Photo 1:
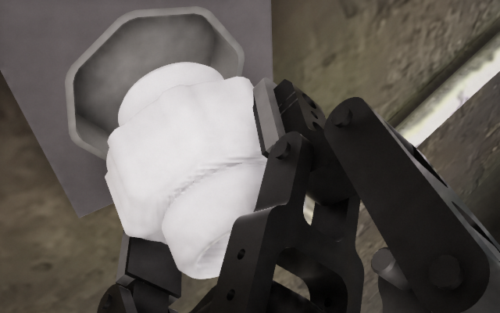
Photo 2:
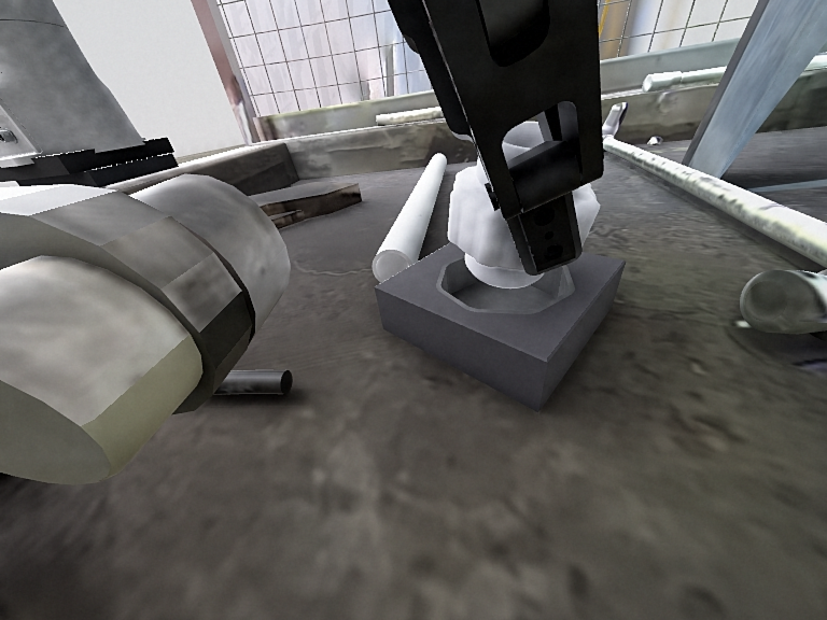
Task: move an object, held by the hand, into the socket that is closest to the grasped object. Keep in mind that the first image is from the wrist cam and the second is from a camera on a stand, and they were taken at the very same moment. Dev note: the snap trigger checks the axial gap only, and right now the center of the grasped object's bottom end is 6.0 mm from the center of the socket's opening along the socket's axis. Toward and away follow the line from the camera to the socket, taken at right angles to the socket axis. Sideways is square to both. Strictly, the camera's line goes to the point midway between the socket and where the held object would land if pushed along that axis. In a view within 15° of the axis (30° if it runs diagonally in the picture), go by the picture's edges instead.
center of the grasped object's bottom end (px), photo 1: (171, 100)
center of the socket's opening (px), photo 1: (161, 94)
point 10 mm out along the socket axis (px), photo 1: (171, 109)
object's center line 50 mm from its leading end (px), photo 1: (224, 208)
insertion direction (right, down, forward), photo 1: [-0.49, -0.62, 0.61]
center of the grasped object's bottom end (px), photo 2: (503, 265)
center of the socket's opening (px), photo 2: (501, 276)
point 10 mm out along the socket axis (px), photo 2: (502, 259)
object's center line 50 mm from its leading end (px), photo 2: (526, 173)
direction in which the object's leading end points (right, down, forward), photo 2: [0.01, 0.70, 0.72]
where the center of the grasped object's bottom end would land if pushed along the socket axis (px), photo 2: (502, 274)
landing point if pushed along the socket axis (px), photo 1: (165, 92)

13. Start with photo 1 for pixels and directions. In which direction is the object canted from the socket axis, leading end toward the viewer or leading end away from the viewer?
toward

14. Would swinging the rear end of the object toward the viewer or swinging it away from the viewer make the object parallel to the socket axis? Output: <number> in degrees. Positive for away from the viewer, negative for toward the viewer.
-10

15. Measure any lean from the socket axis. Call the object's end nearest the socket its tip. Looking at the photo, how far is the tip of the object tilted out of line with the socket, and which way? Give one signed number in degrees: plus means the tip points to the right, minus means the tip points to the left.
7°
